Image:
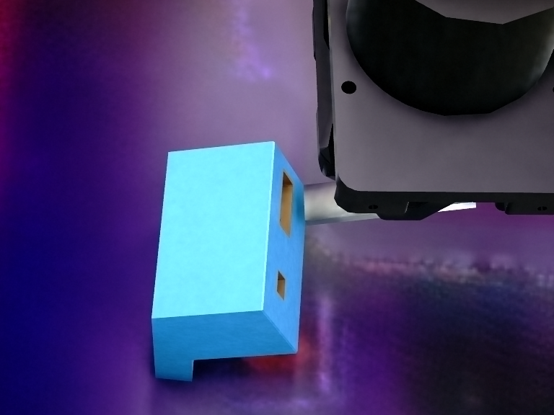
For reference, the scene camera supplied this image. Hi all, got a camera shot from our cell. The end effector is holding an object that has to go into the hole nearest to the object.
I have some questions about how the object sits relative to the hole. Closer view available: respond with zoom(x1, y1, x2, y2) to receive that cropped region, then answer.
zoom(240, 150, 360, 270)
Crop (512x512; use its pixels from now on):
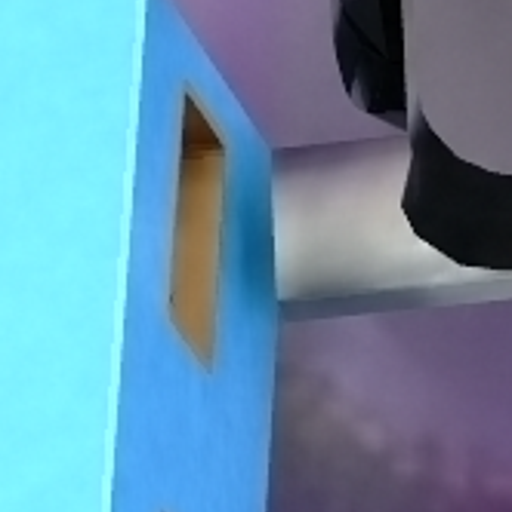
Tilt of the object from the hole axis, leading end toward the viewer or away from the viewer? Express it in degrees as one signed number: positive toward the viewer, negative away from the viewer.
9
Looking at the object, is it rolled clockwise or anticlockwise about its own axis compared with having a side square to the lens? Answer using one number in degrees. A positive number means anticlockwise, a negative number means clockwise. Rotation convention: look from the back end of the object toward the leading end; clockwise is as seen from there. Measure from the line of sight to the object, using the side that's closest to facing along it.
-25
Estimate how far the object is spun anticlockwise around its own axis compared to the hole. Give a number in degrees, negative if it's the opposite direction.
3
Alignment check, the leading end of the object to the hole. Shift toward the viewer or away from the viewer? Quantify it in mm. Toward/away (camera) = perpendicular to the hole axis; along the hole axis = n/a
Toward, 9.1 mm
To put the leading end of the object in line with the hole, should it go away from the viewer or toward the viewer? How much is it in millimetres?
Toward, 9.1 mm
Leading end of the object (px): (278, 235)
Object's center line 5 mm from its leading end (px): (343, 228)
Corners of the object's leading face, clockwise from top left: (270, 146), (279, 171), (286, 325), (277, 300)
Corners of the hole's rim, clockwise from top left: (185, 88), (225, 148), (211, 364), (170, 307)
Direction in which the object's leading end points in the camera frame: [-0.98, 0.11, 0.15]
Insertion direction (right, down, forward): [-0.95, 0.09, 0.30]
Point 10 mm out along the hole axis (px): (325, 215)
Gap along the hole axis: 3.5 mm
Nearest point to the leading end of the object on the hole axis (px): (242, 222)
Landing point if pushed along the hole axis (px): (235, 239)
